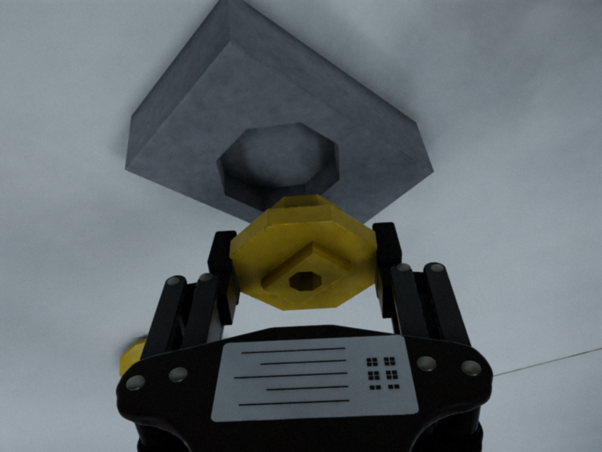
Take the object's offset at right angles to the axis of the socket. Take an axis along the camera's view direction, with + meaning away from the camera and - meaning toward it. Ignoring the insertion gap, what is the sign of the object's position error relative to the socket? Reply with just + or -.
+
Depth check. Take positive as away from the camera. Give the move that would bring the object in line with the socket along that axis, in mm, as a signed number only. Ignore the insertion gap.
-2.7
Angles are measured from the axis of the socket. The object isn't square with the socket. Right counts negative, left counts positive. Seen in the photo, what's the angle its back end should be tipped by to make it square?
-5°
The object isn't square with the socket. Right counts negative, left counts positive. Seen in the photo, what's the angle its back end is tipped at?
5°
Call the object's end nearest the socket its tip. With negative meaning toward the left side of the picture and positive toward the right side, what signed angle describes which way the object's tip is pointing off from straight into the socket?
+5°
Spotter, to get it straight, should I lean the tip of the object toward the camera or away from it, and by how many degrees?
Toward the camera, 3°
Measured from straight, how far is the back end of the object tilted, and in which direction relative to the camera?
3°, toward the camera
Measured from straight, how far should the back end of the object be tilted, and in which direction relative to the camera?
3°, away from the camera
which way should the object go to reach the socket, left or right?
left
